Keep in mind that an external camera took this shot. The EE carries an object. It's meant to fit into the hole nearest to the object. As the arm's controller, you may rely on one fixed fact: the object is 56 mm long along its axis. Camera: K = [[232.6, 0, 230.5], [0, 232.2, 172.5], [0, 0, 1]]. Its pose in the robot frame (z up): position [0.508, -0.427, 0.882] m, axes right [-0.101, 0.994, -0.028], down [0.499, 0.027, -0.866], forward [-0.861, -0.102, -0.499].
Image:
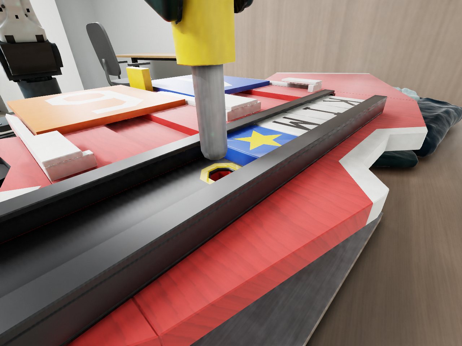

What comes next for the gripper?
Move the object 2.6 mm right and 6.0 mm away from the camera. Then push it straight in.
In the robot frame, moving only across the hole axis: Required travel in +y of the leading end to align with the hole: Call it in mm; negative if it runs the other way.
+1.5
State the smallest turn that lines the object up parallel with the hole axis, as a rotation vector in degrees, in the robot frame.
[-1, -1, 0]
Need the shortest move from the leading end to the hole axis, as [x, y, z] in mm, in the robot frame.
[-6.4, 1.5, 0.0]
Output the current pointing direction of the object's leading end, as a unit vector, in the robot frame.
[-0.02, 0.01, -1.00]
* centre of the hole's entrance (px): (223, 173)
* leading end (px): (215, 155)
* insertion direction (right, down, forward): [0.03, 0.87, 0.50]
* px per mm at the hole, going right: 2.5
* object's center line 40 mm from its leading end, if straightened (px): (206, 20)
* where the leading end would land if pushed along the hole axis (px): (217, 181)
